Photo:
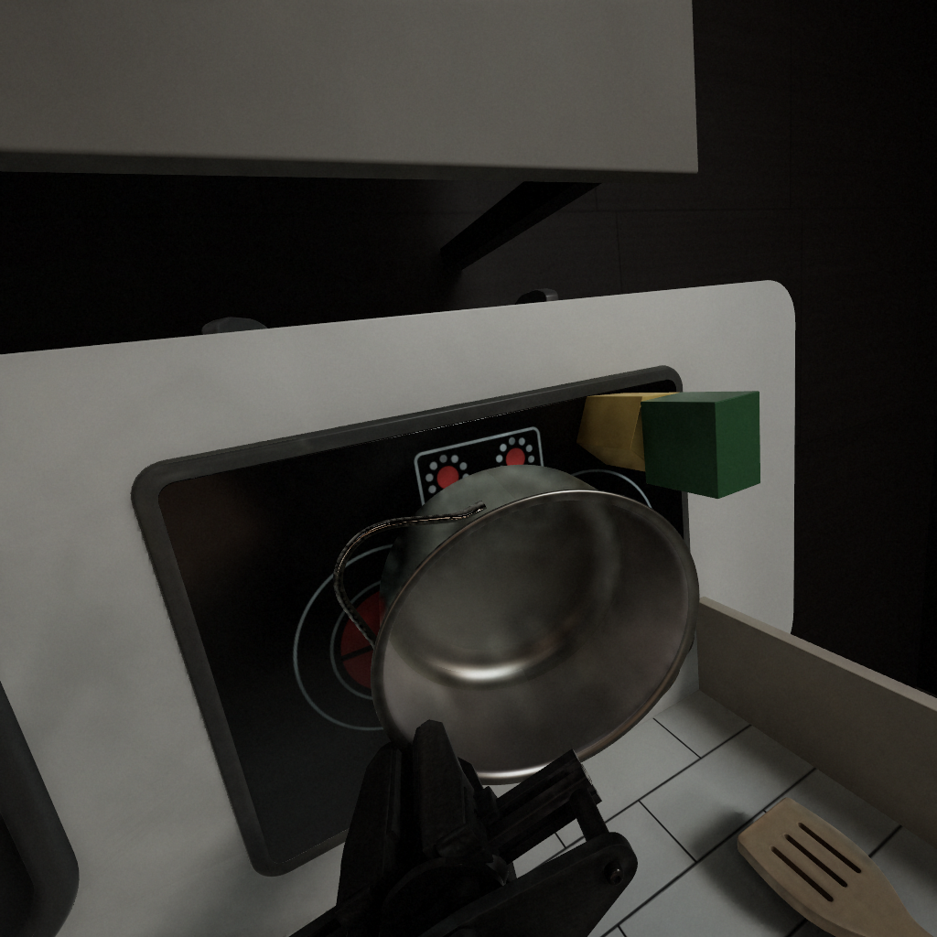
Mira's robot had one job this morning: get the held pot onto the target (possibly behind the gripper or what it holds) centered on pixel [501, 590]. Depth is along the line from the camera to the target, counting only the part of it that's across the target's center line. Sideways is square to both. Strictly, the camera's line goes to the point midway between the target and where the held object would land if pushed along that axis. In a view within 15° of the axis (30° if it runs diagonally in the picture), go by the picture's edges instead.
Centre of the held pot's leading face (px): (500, 573)
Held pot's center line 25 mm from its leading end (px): (521, 606)
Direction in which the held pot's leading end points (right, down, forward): [-0.26, -0.32, 0.91]
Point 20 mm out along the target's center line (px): (521, 606)
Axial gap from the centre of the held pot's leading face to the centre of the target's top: 2.31 cm
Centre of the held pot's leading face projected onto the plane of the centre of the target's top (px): (477, 557)
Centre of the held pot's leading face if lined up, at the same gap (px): (525, 609)
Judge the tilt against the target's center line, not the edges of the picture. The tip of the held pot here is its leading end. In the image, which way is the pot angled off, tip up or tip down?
Tip up
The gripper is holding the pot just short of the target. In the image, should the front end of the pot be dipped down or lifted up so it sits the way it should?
down
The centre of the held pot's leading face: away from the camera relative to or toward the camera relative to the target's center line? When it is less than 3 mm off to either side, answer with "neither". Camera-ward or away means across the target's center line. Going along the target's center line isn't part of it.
Toward
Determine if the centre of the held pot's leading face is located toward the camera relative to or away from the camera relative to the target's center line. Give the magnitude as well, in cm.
Toward, 2.31 cm
